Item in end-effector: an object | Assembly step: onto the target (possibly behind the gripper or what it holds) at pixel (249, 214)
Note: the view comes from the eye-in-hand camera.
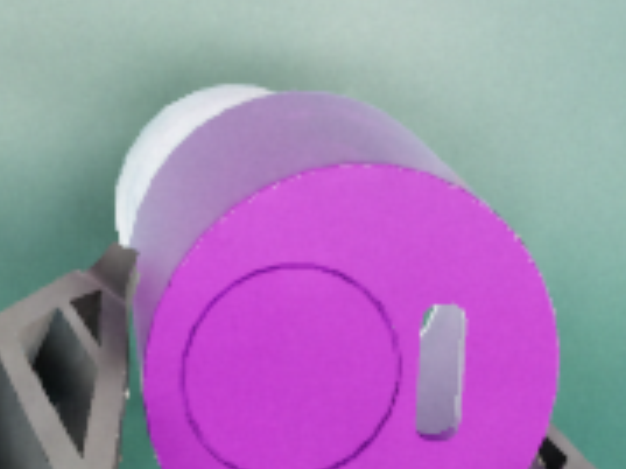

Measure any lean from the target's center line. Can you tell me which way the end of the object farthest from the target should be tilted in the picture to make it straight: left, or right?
Right

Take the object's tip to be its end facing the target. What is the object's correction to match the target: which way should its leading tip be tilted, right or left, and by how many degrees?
Left, 8 degrees

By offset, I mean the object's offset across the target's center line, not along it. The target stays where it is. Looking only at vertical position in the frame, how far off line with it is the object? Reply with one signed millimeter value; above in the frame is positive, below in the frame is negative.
+1 mm

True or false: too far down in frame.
False

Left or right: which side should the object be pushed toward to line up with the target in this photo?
right

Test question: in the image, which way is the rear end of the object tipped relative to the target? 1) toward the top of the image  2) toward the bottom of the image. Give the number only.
2

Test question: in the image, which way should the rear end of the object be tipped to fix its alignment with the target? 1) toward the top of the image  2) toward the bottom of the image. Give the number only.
1
